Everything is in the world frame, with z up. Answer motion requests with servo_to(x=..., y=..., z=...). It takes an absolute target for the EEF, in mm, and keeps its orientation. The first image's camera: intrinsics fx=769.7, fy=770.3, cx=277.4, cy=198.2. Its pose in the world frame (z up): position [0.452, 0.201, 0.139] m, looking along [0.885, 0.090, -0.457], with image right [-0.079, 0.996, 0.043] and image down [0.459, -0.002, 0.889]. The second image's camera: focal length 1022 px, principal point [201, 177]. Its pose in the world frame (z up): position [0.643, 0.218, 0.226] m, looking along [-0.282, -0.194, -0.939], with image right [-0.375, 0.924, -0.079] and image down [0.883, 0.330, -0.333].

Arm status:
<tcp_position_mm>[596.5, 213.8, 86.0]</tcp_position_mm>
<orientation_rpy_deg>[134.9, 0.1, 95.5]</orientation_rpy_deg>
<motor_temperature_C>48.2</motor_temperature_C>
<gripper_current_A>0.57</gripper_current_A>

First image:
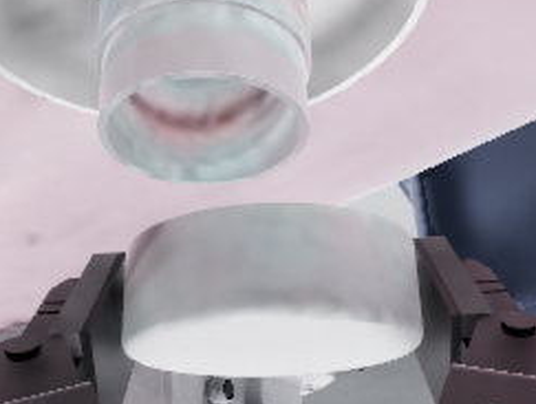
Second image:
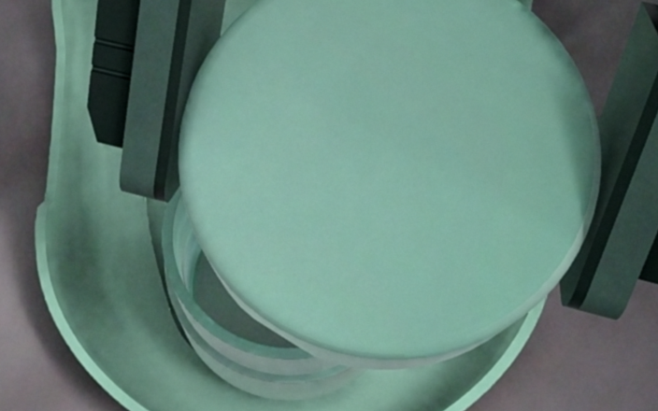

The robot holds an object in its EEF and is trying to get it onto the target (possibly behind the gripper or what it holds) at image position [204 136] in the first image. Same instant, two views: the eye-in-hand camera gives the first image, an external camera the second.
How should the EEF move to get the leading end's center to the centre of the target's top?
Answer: servo_to(x=600.4, y=201.0, z=56.5)
